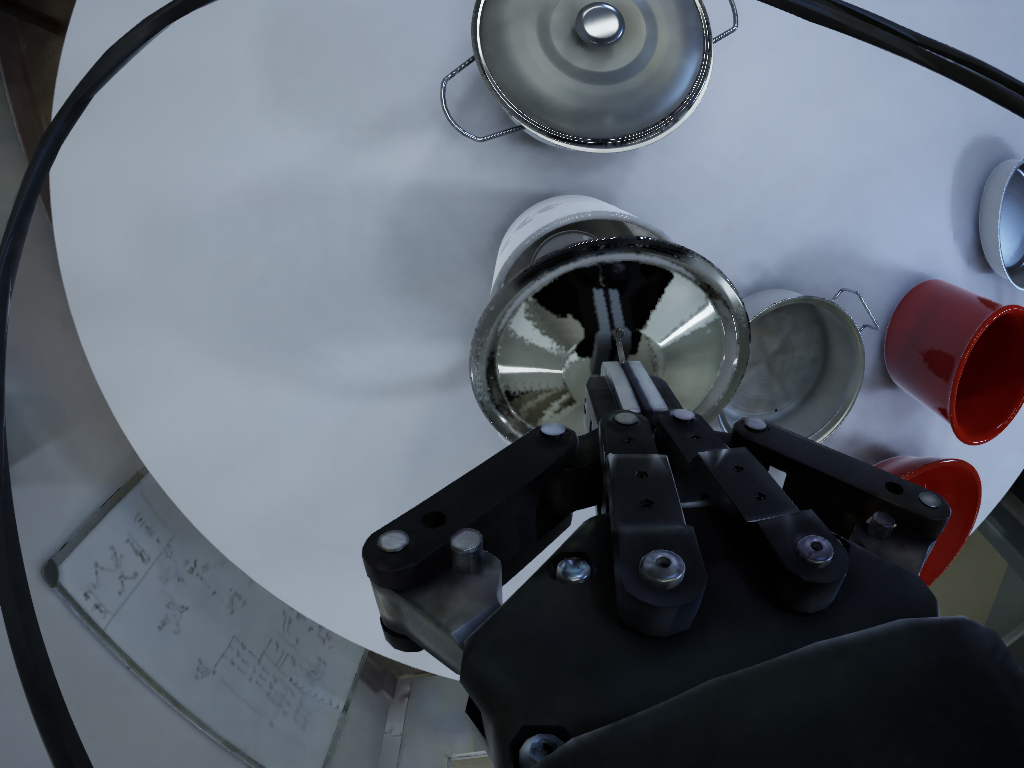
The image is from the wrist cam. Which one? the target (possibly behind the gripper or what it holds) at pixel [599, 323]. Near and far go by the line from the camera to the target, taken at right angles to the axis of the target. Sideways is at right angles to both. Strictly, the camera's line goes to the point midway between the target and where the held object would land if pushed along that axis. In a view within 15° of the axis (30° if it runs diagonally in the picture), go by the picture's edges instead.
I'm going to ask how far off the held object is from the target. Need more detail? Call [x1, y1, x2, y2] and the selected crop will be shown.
[360, 70, 870, 580]
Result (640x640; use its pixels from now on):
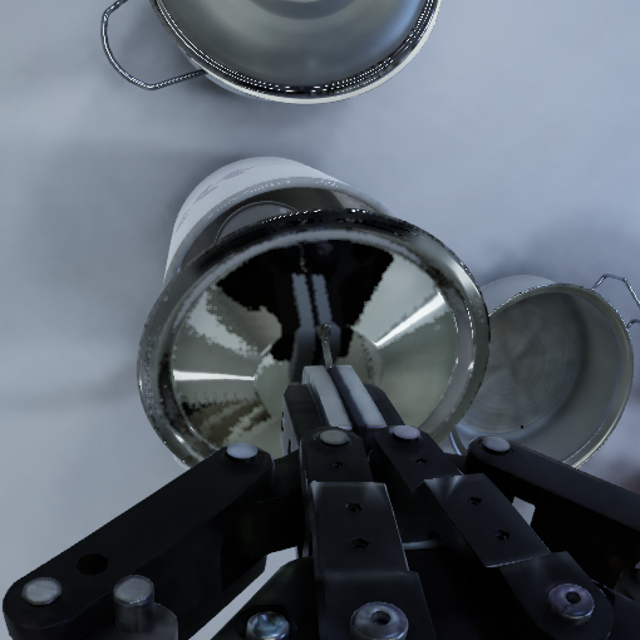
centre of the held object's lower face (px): (318, 370)
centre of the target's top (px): (300, 318)
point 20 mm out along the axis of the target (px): (312, 342)
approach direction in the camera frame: [0.01, -0.41, 0.91]
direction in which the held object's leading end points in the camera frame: [0.00, -0.64, 0.77]
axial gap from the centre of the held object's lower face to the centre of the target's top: 12 mm
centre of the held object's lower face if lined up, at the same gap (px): (307, 331)
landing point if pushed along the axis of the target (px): (311, 355)
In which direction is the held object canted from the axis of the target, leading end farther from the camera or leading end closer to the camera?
closer
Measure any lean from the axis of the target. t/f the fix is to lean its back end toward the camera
true
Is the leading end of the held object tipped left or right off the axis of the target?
right
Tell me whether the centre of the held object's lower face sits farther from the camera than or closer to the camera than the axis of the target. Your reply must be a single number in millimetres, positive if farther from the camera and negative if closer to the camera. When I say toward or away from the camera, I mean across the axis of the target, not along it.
12
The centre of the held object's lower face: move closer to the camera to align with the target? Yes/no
yes
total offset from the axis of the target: 12 mm
